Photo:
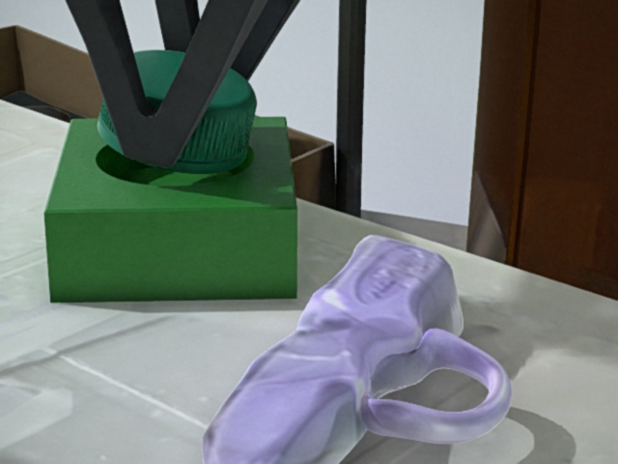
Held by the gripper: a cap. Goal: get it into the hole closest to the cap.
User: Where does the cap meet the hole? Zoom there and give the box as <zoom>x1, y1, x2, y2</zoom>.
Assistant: <zoom>30, 20, 310, 300</zoom>
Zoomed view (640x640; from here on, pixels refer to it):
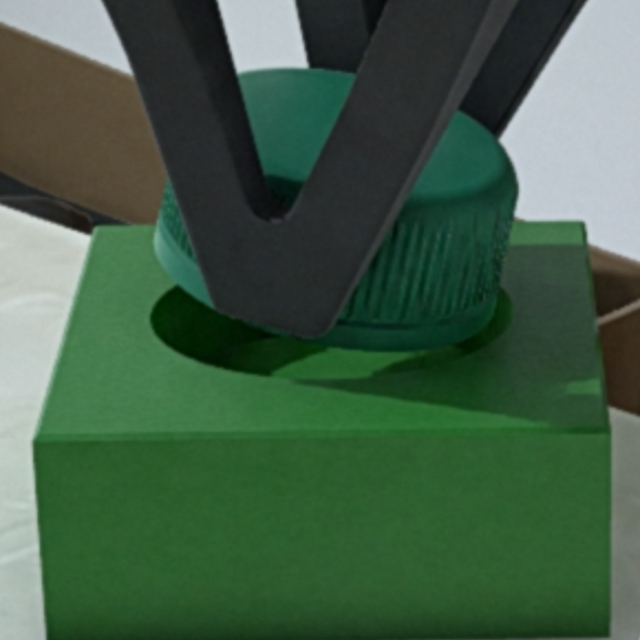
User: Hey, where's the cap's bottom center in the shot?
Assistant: (326, 270)
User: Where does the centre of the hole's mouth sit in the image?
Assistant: (332, 311)
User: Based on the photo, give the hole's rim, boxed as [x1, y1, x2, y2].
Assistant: [150, 250, 514, 379]
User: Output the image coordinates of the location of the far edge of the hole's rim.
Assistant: (330, 250)
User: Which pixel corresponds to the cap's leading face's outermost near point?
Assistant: (325, 346)
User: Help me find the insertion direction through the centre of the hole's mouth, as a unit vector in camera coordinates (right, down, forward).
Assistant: [-0.01, 0.92, 0.40]
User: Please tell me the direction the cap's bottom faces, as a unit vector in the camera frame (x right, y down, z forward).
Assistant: [-0.23, 0.86, 0.45]
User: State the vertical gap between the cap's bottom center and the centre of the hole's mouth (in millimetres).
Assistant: 5.4 mm
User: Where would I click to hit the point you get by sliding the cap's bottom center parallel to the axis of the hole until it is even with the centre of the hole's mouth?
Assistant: (327, 311)
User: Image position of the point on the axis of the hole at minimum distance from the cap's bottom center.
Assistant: (331, 271)
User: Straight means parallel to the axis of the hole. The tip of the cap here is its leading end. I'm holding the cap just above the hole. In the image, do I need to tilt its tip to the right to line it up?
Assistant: Yes
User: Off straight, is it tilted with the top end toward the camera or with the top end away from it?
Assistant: Top toward
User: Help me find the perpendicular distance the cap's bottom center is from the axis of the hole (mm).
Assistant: 0.7 mm
